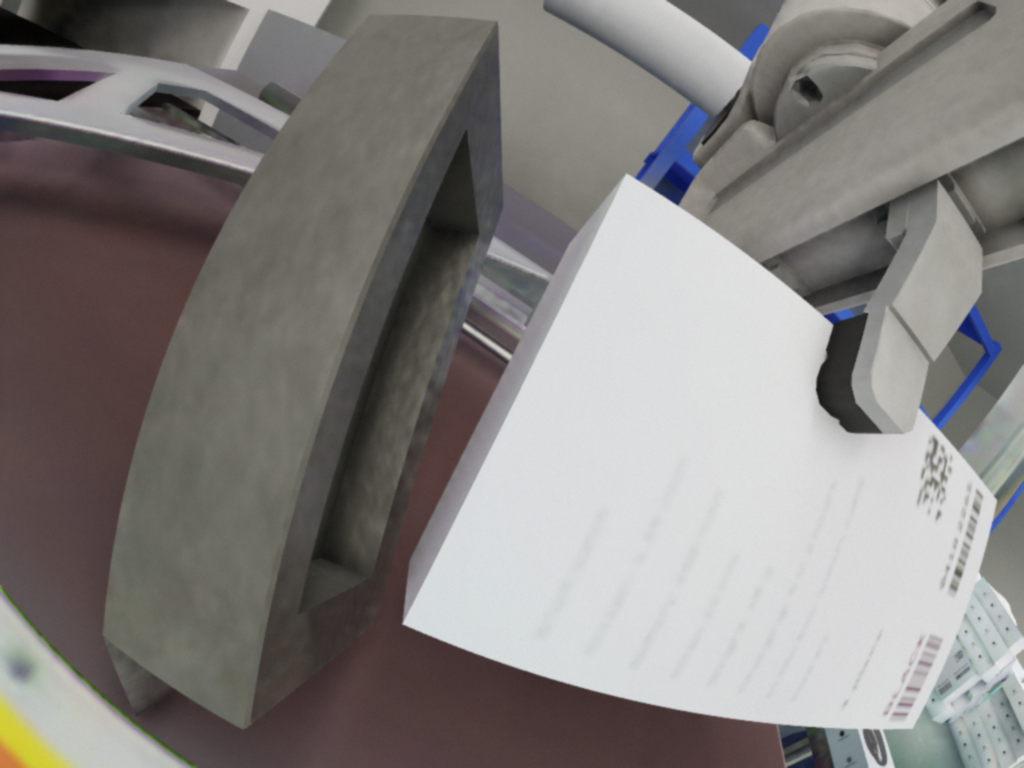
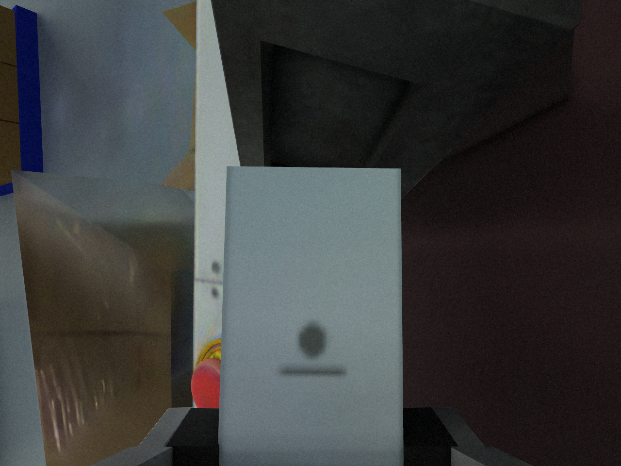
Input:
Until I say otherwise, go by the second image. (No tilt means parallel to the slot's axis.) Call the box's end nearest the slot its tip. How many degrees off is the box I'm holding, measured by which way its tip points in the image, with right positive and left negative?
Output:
-13°
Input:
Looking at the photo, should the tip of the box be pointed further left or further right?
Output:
It should be pointed further right.
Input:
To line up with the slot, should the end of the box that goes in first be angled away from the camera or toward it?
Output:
away
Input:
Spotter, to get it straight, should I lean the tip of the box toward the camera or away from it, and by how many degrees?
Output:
Away from the camera, 11°
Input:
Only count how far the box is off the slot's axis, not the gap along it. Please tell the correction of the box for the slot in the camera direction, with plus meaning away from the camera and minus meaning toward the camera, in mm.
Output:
+2.1 mm
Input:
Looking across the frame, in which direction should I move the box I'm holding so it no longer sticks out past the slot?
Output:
To the left.
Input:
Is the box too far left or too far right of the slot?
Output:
right
